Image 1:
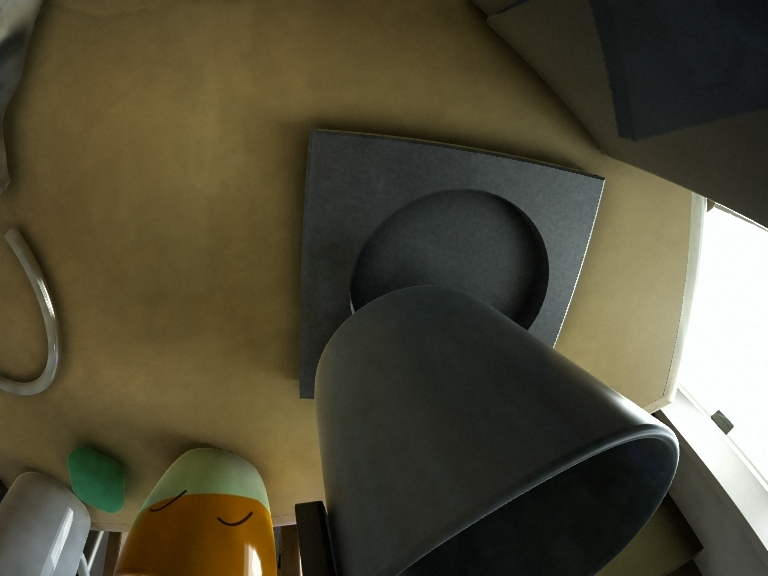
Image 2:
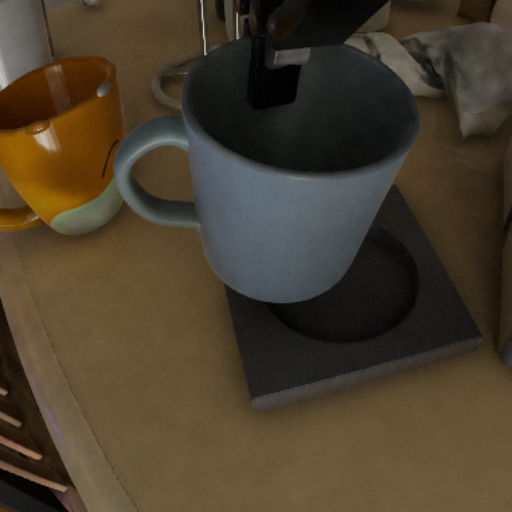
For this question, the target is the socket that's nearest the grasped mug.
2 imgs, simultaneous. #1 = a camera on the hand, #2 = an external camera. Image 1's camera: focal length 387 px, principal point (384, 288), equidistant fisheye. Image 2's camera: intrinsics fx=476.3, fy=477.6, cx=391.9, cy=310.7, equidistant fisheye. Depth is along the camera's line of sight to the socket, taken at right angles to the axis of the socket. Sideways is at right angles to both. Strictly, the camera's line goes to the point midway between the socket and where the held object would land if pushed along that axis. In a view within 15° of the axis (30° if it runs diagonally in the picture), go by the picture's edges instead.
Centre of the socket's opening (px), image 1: (455, 292)
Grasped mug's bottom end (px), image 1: (415, 378)
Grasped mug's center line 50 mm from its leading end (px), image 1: (470, 468)
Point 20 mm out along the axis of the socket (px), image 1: (469, 316)
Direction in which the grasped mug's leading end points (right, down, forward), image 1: [-0.26, -0.35, 0.90]
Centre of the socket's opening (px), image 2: (339, 273)
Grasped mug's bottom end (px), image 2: (278, 235)
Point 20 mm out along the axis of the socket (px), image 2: (341, 247)
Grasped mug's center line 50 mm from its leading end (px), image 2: (290, 164)
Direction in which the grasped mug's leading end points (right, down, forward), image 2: [-0.28, 0.47, 0.84]
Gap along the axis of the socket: 20 mm
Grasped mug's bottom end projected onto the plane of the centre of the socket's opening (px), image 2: (280, 262)
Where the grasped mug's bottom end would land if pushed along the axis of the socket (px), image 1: (407, 348)

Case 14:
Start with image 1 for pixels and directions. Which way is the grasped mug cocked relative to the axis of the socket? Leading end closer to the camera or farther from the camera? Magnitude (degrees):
Farther, 1°

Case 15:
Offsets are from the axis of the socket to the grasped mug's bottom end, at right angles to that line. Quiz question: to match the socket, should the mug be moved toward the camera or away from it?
Toward it

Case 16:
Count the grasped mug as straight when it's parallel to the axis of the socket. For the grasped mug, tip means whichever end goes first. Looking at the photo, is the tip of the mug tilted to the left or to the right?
To the left.

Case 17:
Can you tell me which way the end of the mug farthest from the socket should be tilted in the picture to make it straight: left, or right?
Left
